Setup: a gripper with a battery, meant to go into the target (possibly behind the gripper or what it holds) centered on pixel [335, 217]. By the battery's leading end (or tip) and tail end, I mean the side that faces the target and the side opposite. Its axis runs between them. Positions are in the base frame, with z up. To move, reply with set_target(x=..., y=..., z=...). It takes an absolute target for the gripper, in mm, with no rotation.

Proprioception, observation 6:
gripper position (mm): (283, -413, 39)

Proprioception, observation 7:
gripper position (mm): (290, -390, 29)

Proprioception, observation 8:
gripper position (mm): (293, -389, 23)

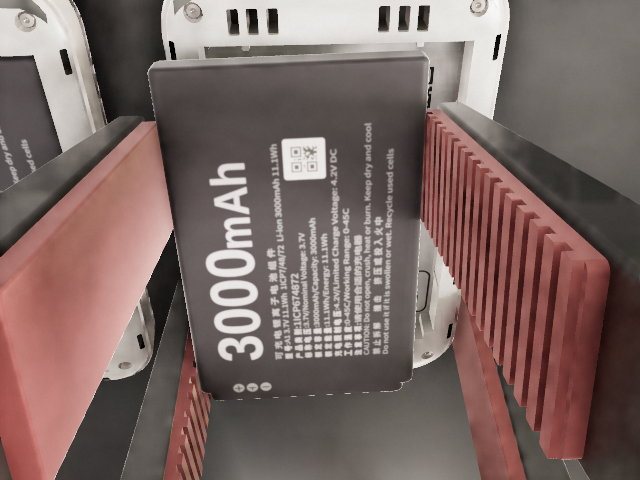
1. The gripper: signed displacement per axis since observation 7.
(3, 1, -6)
